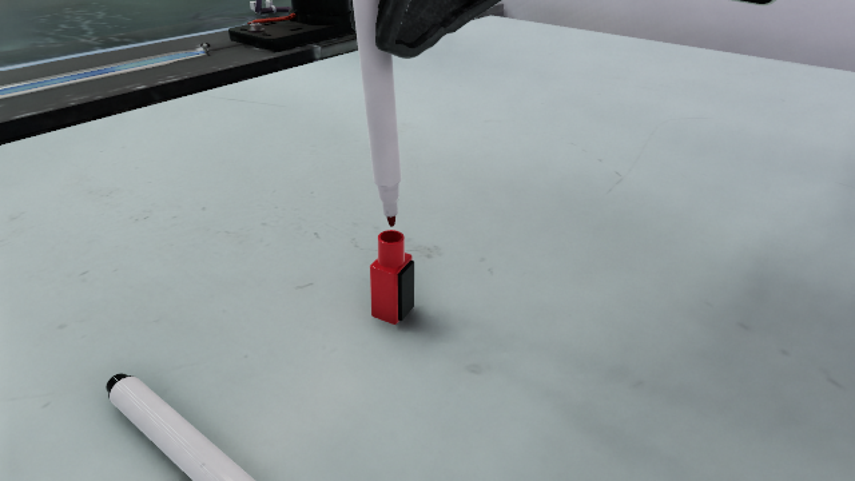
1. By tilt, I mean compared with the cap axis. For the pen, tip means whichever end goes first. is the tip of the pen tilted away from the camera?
yes

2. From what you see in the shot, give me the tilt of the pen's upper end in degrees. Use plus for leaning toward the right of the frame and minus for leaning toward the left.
-4°

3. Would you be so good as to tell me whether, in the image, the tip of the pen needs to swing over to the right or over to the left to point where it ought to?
It needs to swing 4° over to the left.

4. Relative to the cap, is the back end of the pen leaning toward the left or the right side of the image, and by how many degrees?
Toward the left side, 4 degrees

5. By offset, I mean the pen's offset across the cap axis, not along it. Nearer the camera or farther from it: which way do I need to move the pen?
Nearer the camera.

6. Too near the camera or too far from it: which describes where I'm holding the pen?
Too far from it.

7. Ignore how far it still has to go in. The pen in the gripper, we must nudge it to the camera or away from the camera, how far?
To the camera, 3 mm.
